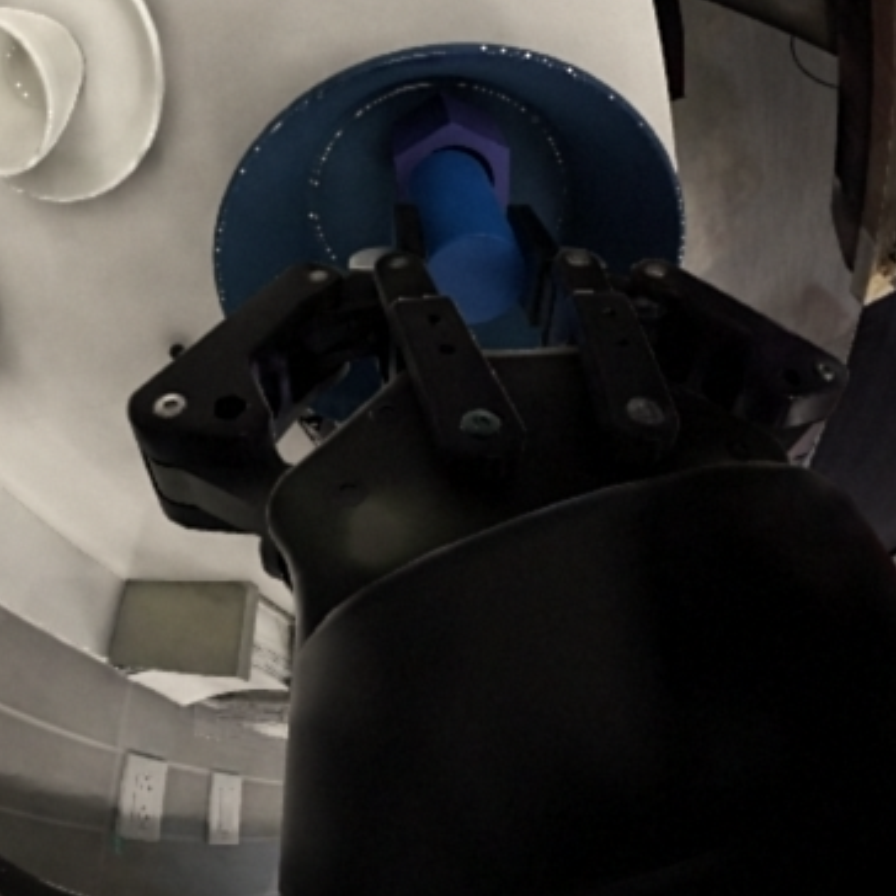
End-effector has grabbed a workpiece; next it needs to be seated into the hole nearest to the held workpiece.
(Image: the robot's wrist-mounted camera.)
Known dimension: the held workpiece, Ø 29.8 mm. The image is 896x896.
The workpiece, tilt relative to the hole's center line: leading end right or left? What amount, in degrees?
left, 1°
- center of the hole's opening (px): (453, 183)
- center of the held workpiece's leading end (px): (447, 188)
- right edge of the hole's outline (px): (493, 173)
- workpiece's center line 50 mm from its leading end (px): (468, 262)
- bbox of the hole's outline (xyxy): [411, 145, 494, 219]
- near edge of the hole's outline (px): (443, 147)
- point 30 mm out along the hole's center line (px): (464, 226)
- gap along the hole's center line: 2.4 mm
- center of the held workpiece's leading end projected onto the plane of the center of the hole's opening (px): (446, 185)
